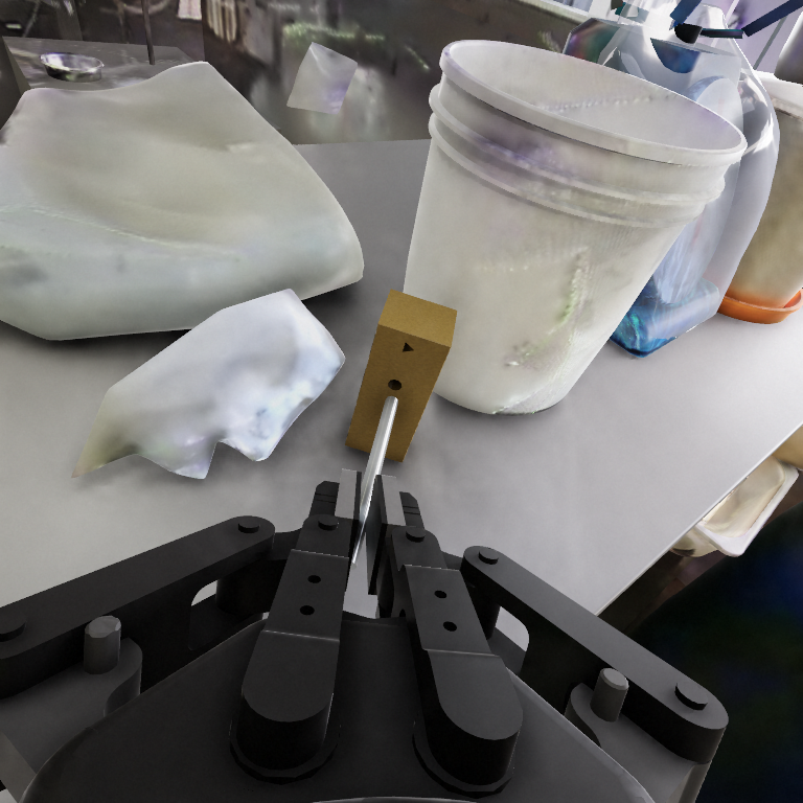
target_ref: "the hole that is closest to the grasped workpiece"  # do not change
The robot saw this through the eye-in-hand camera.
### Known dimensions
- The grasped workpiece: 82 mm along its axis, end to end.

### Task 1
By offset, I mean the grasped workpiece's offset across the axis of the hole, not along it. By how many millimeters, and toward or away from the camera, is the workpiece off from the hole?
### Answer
4.6 mm away from the camera.
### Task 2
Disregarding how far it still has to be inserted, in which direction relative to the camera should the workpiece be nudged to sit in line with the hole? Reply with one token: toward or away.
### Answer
toward
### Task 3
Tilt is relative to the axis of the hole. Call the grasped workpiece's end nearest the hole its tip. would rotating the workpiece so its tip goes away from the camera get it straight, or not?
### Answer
no
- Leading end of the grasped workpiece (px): [391, 400]
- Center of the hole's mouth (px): [394, 385]
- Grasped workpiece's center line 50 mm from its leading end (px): [368, 488]
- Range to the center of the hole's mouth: 22.2 cm
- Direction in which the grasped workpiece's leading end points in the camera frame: [0.16, -0.65, 0.74]
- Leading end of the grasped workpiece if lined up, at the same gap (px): [392, 393]
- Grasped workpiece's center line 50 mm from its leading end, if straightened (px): [367, 490]
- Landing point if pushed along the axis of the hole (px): [394, 392]
